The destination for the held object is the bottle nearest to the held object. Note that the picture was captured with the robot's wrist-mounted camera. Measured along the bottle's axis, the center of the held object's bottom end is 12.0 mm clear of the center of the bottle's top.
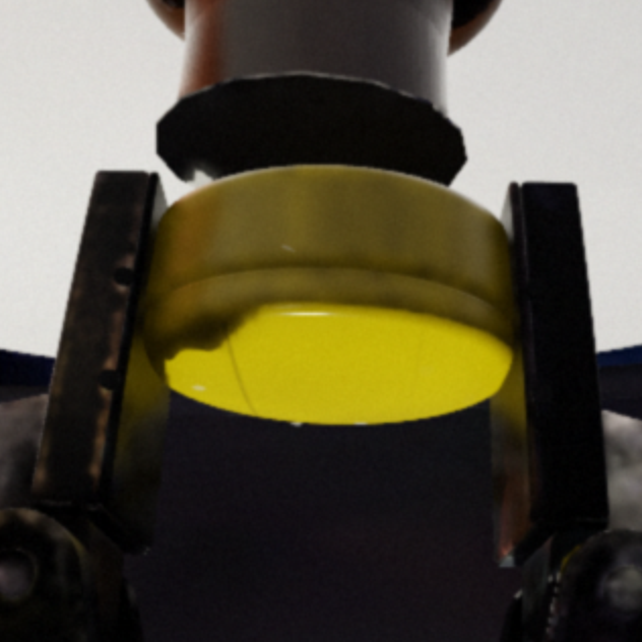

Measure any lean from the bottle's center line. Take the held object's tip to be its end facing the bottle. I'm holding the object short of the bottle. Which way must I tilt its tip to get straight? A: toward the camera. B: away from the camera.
A
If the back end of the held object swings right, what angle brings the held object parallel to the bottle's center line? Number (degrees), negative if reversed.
0
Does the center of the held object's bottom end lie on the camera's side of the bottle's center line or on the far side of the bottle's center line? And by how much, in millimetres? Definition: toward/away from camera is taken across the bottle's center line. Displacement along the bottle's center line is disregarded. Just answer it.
0 mm
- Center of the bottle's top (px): (310, 157)
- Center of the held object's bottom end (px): (332, 256)
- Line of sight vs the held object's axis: 65°
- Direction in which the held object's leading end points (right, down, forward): [0.04, -0.86, 0.51]
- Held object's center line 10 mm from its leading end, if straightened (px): (329, 342)
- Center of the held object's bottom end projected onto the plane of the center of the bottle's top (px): (336, 159)
